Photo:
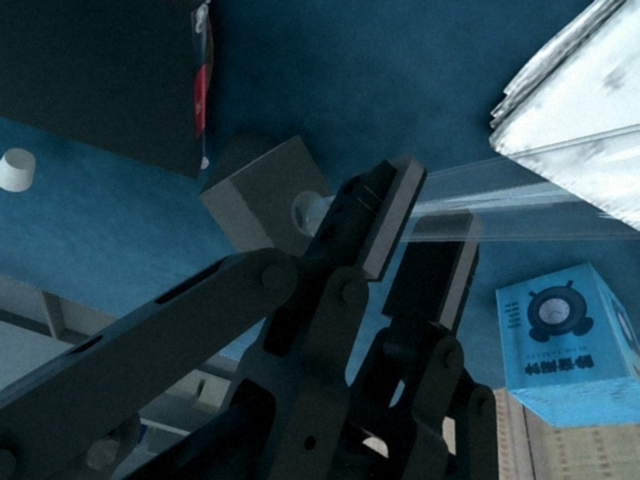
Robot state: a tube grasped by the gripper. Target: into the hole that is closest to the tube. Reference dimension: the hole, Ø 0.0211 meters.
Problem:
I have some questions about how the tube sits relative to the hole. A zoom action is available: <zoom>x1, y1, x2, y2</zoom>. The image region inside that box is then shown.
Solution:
<zoom>230, 170, 360, 300</zoom>
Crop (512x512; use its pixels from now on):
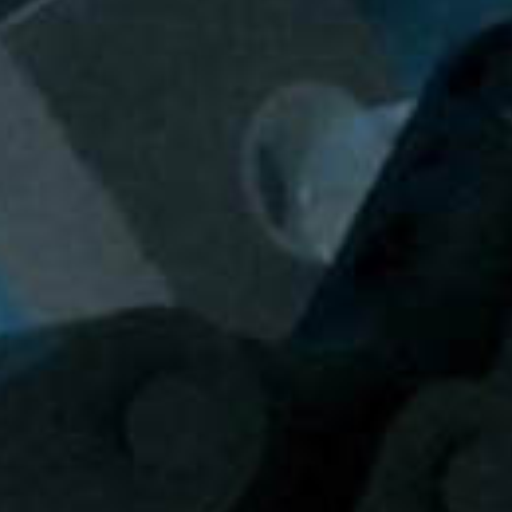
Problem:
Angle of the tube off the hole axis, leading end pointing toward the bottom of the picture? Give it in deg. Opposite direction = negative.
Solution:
-2
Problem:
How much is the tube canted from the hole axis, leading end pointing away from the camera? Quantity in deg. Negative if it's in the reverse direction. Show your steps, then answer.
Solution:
If it were straight, the tube would be seen about 38° from end-on
It's seen about 28° from end-on
Its back end leans 38 - 28 = 10° nearer to the camera, so its leading end points further from the camera
Answer: +10
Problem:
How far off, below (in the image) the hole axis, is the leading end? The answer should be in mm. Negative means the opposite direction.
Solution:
+4.5
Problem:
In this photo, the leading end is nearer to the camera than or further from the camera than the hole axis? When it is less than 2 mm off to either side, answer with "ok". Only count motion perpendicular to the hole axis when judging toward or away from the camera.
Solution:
Nearer
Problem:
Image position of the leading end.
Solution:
[374, 198]
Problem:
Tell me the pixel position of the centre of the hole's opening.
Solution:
[320, 172]
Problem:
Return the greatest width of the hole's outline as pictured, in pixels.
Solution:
166 px
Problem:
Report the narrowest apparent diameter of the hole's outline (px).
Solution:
133 px
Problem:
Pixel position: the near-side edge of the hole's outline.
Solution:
[253, 187]
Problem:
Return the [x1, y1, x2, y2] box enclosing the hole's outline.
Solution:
[250, 90, 386, 254]
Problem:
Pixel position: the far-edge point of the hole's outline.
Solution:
[383, 158]
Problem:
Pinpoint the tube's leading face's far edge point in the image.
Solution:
[446, 181]
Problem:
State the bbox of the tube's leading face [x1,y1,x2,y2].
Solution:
[296, 112, 448, 284]
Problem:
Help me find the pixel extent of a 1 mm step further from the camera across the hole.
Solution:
6.3
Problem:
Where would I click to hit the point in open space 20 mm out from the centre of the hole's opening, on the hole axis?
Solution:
[420, 147]
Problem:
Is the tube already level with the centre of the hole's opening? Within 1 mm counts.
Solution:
No
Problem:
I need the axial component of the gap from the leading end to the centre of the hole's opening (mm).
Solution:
18.3 mm
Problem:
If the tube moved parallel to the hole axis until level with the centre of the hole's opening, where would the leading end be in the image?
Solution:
[285, 217]
